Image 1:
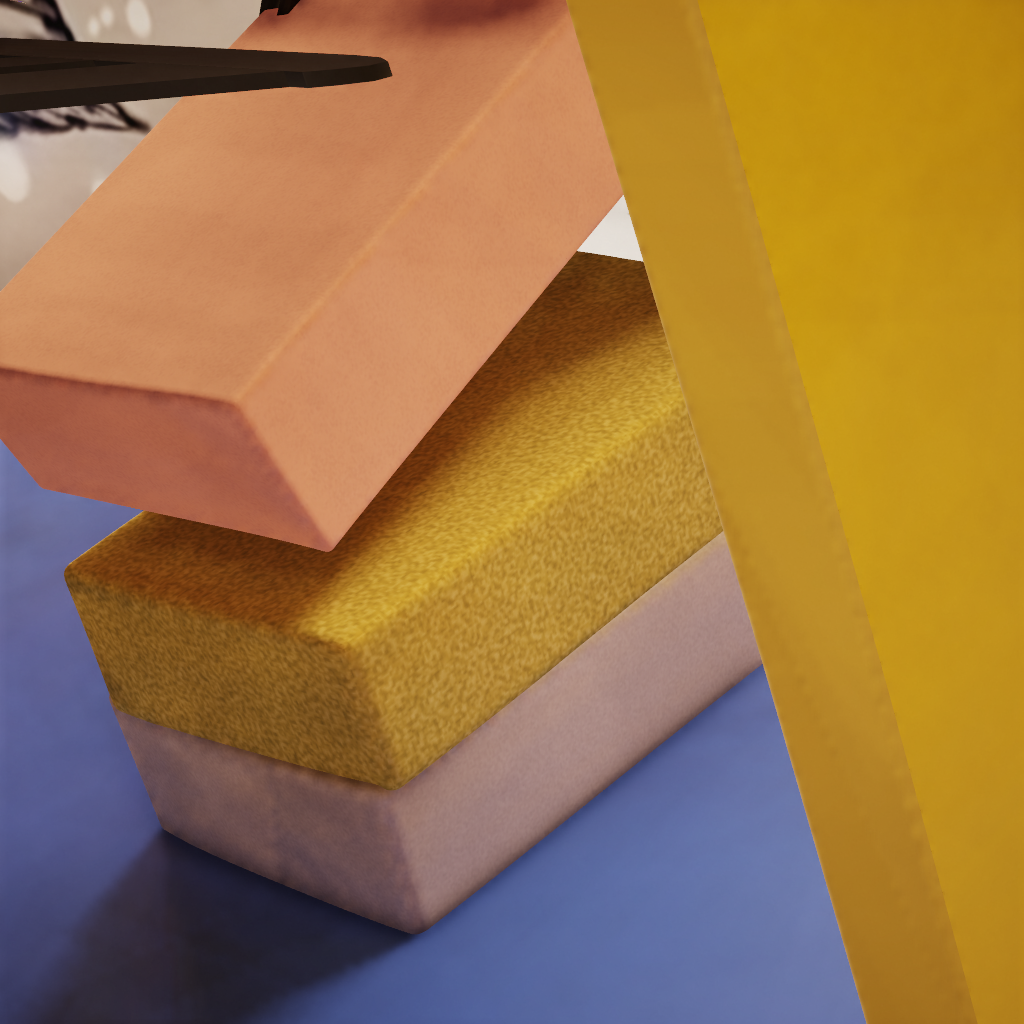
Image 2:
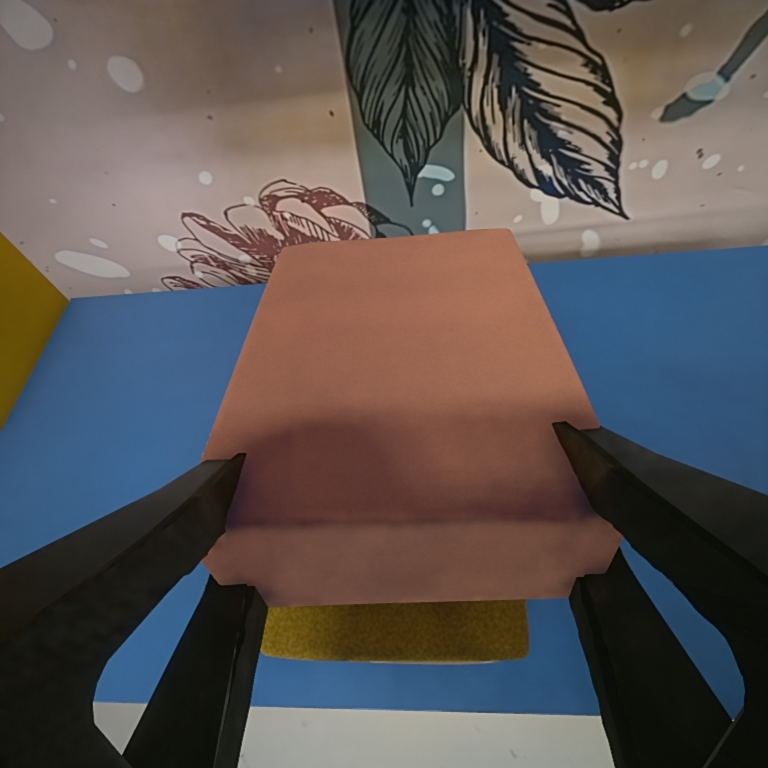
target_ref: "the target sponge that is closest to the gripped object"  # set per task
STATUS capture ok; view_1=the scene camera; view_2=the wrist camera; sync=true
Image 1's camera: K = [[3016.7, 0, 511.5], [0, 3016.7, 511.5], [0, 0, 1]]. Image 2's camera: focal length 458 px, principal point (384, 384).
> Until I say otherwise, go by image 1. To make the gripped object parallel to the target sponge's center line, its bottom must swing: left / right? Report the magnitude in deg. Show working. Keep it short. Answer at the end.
Bottom at (371, 298)
30 mm back along its center line: (276, 146)
If it were straight, that would be at (310, 118)
The difference has a component of 41.5 px left
At about 6.75 px/mm, that's 41.5 / 6.75 = 6.1 mm
Its top leans asin(6.1 / 30) = 12° that way, so its bottom points right
So: Left, 12°

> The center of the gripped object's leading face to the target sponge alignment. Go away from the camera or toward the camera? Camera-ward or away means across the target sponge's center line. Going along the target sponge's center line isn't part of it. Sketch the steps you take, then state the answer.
Image 1: bottom at (371, 298), target sponge at (440, 417)
Image 2: bottom at (406, 416), target sponge at (391, 452)
Let g be the gap along the axis, d the offset away from image 1's camera, and s the offset to the right in image 1
s ≈ -4.4 mm
In image 1 it looks 20.6 mm out along the axis: 0.92 g + 0.4 d = 20.6
In image 2 it looks 8.3 mm out along the axis: 0.42 g - 0.69 d - 0.59 s = 8.3
Solving: g = 20.5 mm, d = 4.2 mm
So: Toward

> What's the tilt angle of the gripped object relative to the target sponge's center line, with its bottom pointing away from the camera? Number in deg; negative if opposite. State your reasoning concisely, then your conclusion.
If it were straight, the gripped object would be seen about 69° from end-on
It's seen about 61° from end-on
Its top leans 69 - 61 = 8° toward the camera, so its bottom points away from the camera
So: 8

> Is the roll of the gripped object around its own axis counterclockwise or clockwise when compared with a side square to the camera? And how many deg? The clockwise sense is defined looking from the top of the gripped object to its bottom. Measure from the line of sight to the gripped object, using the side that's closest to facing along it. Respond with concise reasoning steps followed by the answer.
Across its bottom, its midline runs from (174, 526) to (550, 91)
Square to the camera, that would run from (95, 470) to (646, 125)
So it's rolled about 32° counterclockwise
So: Counterclockwise, 32°
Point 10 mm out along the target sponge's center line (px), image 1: (421, 360)
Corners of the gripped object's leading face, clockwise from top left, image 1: (404, 87), (713, 93), (332, 554), (34, 499)
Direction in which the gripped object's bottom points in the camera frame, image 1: [0.44, 0.71, 0.56]
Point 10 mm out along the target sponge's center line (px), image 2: (388, 437)
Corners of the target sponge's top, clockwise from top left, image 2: (300, 322), (478, 307), (538, 659), (263, 665)
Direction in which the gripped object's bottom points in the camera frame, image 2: [0.11, 0.73, 0.67]
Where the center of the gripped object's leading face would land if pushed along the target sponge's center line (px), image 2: (411, 448)
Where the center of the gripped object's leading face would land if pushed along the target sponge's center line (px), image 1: (410, 415)

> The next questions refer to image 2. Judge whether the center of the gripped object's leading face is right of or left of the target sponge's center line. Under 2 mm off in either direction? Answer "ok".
Right
